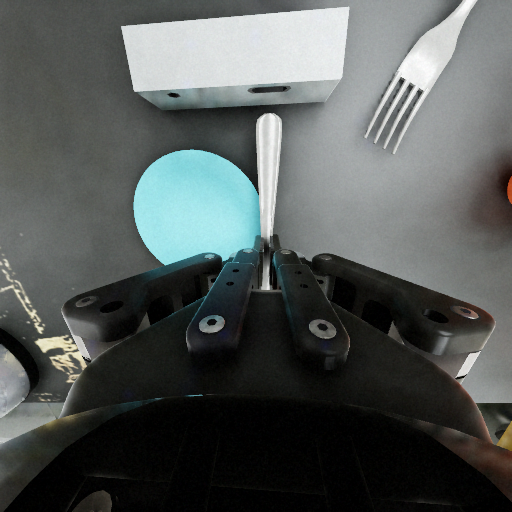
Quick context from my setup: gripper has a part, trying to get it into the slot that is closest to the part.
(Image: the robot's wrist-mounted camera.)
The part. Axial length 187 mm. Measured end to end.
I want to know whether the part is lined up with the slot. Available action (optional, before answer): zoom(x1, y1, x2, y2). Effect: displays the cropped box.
zoom(170, 50, 340, 220)
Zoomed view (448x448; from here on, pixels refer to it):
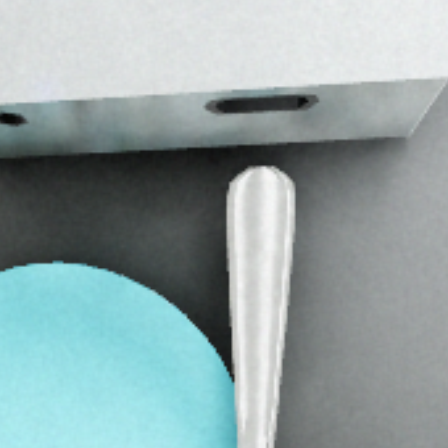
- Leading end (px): [261, 168]
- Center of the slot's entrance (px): [261, 104]
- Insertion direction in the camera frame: [-0.02, -0.94, -0.35]
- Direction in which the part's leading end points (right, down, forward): [0.00, -0.96, -0.27]
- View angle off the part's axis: 69°
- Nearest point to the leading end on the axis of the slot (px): [261, 163]
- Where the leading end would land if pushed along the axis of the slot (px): [261, 111]

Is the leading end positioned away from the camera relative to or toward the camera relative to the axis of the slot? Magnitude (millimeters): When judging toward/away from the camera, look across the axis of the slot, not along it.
Away, 3.3 mm

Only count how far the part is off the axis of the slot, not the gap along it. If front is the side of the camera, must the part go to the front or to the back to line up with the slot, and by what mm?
To the front, 3.3 mm.

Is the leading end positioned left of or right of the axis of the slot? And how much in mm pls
Right, 0.1 mm

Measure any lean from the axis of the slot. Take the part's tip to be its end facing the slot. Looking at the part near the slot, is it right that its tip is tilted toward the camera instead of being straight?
No

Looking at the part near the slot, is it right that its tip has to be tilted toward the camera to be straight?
Yes
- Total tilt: 5°
